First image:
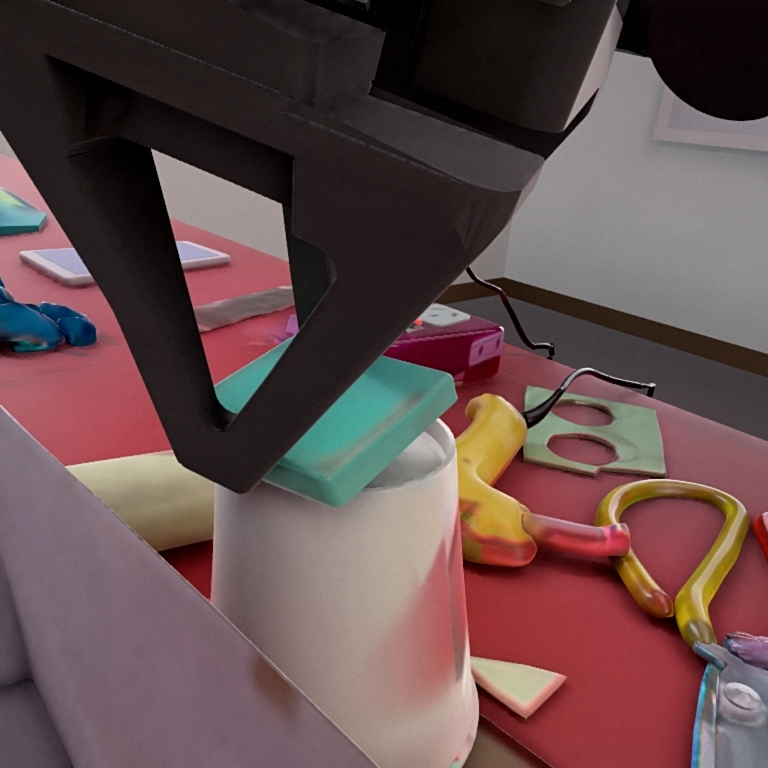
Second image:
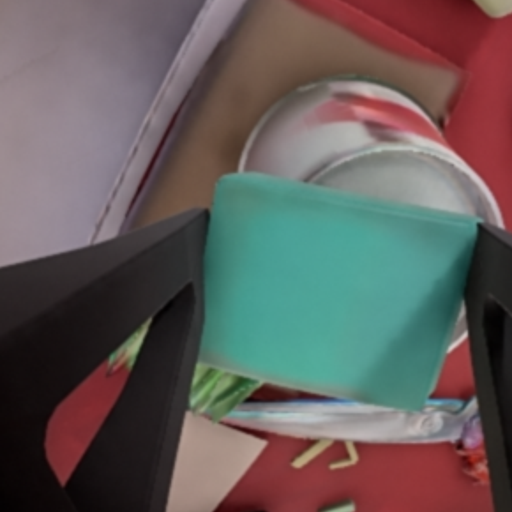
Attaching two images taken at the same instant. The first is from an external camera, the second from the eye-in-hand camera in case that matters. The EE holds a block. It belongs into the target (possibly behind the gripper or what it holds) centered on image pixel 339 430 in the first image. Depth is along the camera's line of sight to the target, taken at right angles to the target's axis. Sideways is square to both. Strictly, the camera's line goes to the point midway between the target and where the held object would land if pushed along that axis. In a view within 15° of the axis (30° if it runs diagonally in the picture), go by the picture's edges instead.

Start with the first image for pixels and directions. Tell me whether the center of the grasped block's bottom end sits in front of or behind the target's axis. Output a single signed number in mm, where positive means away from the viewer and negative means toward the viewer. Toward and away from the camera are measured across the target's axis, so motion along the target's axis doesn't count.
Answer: -10
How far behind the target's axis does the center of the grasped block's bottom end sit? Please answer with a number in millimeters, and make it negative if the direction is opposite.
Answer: -10
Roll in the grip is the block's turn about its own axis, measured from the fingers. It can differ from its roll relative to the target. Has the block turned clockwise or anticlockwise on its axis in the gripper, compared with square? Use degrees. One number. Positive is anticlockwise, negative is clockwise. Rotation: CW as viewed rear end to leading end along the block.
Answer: -8.7
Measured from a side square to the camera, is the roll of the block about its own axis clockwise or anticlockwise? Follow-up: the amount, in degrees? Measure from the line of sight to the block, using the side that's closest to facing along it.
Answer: Clockwise, 33.8°
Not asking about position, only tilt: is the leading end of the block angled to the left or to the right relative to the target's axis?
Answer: Right
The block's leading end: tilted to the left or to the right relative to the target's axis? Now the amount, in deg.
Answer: Right, 3.7°
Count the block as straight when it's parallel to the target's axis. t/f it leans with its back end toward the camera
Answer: true
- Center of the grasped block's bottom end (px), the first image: x=325, y=422
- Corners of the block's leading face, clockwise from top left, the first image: x=172, y=449, x=308, y=353, x=459, y=398, x=350, y=521
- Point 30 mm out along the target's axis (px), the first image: x=347, y=302
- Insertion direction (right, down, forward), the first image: [-0.08, 0.92, 0.37]
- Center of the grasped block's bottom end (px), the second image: x=343, y=293
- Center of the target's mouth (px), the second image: x=389, y=272
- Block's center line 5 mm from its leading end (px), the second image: x=343, y=304
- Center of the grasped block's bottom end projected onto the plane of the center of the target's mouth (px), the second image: x=337, y=279
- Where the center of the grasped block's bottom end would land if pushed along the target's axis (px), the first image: x=324, y=451
